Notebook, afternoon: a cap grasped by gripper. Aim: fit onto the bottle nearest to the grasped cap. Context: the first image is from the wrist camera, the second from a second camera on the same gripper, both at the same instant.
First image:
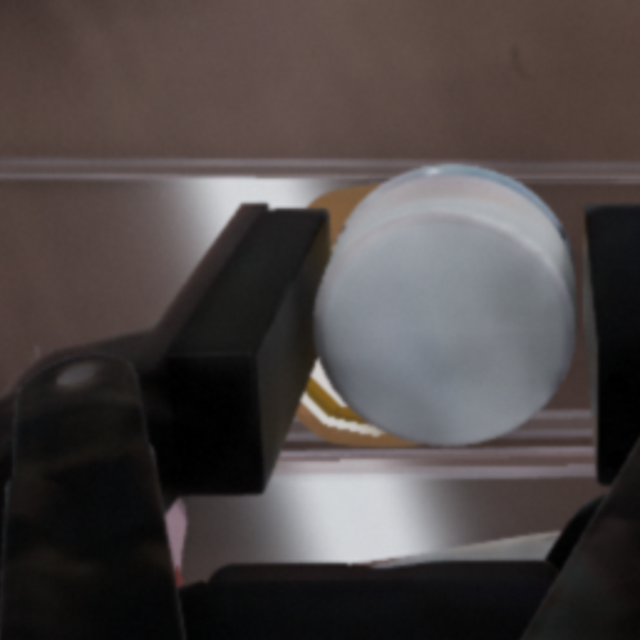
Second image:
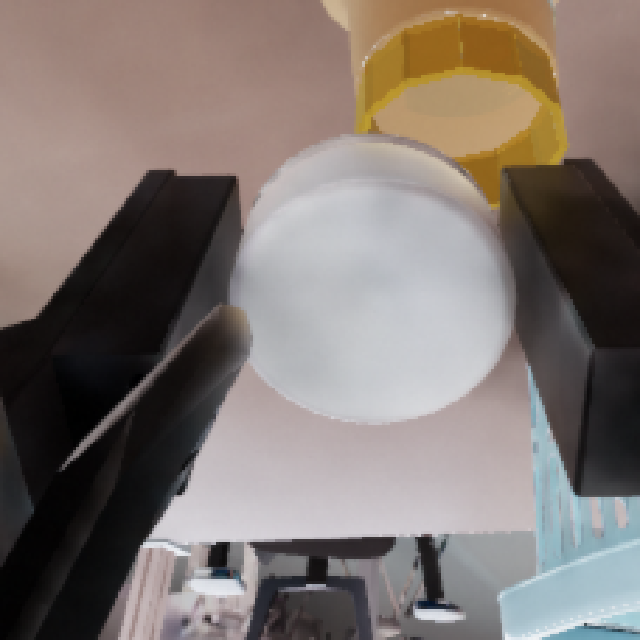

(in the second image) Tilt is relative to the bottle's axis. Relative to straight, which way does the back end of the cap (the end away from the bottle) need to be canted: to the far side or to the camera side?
Far side

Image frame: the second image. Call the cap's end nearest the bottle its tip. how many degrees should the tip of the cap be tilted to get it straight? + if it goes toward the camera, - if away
+26°

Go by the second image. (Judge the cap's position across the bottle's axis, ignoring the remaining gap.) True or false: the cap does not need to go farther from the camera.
True

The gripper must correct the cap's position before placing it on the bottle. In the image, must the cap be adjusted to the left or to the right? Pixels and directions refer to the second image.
To the right

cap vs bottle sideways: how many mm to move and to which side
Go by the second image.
14.1 mm, right

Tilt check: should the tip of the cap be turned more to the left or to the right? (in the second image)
right
